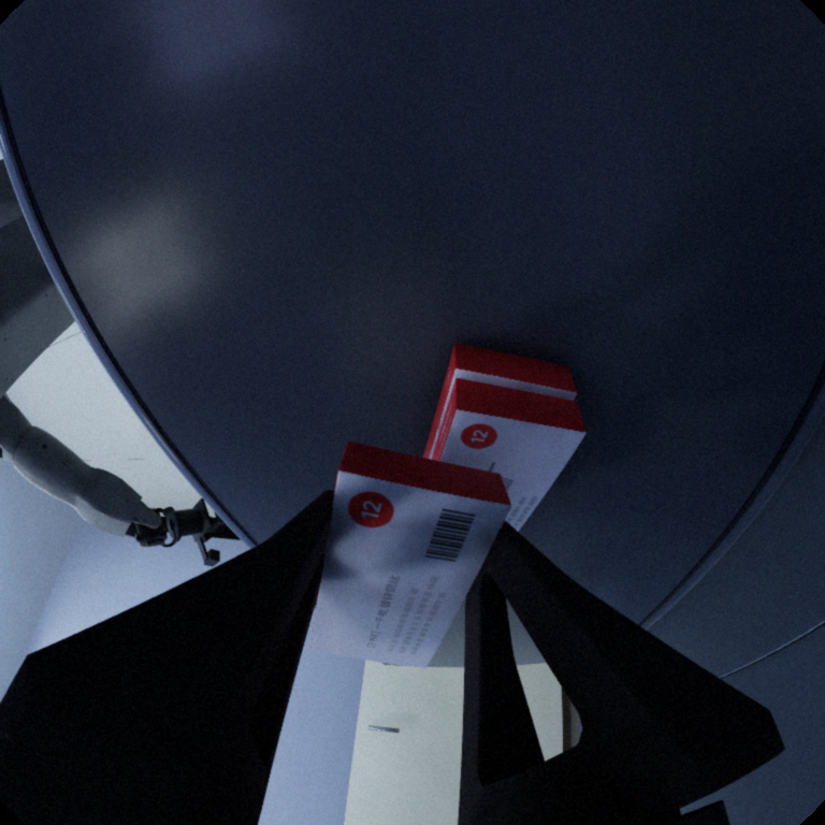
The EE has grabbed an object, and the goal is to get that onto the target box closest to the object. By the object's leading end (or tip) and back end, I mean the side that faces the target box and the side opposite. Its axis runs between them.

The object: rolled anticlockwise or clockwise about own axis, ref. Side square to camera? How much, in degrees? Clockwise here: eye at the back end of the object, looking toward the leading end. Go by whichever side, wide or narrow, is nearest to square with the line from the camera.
clockwise, 10 deg
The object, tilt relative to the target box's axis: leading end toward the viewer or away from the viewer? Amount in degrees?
away, 20 deg
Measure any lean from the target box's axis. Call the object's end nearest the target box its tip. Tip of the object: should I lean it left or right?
Right.
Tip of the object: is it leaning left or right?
Left.
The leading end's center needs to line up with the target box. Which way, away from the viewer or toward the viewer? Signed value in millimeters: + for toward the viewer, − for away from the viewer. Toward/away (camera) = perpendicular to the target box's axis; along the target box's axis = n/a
-3.2
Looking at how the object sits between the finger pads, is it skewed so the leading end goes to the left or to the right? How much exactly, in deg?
0 deg
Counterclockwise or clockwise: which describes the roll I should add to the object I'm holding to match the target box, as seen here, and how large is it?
Counterclockwise, 4°.
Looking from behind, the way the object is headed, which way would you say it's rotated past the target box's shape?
Clockwise.
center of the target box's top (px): (486, 497)
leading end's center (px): (394, 561)
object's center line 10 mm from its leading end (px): (392, 588)
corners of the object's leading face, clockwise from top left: (347, 439), (501, 472), (425, 636), (317, 617)
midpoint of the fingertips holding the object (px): (407, 521)
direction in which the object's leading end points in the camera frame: [0.00, -0.39, 0.92]
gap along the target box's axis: 24.2 mm
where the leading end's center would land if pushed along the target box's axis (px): (402, 489)
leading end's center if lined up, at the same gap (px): (489, 569)
